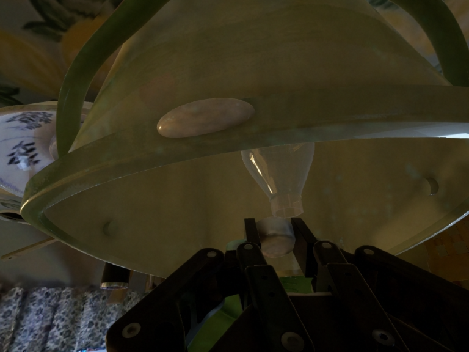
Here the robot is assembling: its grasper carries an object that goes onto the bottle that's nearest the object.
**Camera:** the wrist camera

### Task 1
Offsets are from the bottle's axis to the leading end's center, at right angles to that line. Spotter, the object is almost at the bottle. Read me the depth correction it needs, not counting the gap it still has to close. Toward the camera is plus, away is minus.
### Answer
-5 mm
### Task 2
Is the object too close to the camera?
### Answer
Yes.
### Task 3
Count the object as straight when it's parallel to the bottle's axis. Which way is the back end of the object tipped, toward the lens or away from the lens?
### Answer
Toward the lens
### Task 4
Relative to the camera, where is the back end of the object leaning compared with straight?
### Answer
Toward the camera
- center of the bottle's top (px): [287, 212]
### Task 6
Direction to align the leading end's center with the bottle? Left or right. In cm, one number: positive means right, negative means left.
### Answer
1.2
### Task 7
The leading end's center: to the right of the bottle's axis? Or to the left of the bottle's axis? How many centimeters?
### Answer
1.2 cm left
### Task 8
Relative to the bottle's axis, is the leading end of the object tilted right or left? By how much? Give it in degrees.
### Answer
3° left
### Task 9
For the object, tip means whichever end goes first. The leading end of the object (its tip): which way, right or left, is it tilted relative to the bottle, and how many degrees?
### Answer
Left, 3°
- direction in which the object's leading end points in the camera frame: [-0.02, -0.64, 0.77]
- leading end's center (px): [272, 229]
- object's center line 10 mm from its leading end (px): [274, 241]
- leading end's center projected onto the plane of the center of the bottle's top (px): [270, 212]
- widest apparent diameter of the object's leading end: 41 px
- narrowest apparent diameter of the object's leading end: 25 px
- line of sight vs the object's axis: 53°
